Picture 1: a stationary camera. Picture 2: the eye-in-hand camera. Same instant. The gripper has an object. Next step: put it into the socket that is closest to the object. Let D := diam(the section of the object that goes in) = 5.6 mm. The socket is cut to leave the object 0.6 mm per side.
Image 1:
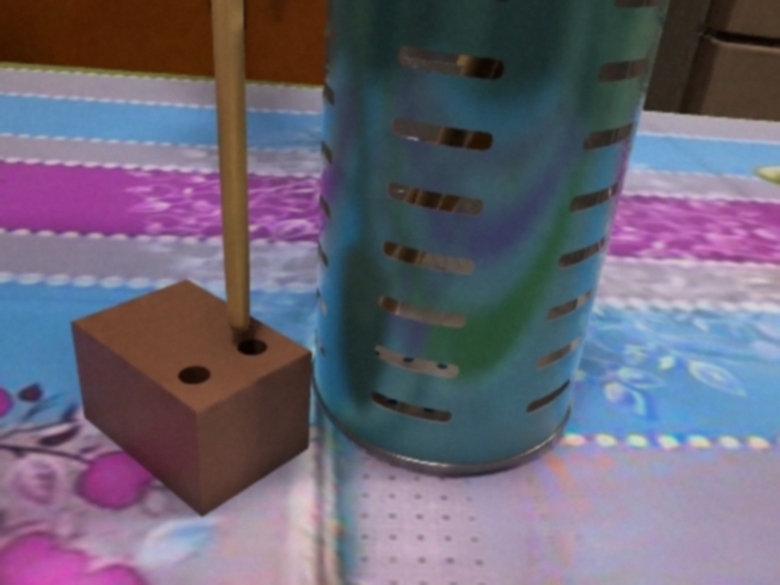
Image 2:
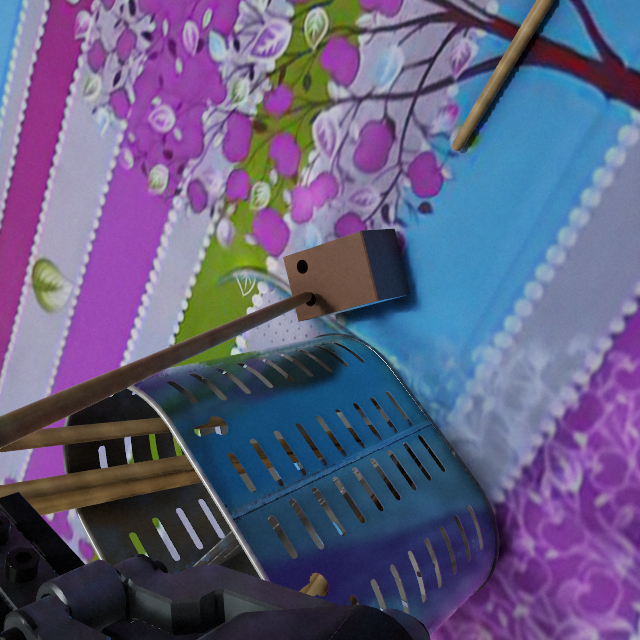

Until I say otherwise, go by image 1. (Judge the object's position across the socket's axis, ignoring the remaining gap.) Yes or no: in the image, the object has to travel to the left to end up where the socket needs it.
No
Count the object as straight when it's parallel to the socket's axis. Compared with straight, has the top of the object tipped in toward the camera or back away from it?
It has tipped 13 degrees back away from the camera.
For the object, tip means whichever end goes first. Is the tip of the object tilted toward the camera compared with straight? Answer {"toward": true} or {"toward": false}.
{"toward": true}
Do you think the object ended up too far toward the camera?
No
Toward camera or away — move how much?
0.9 mm toward the camera.
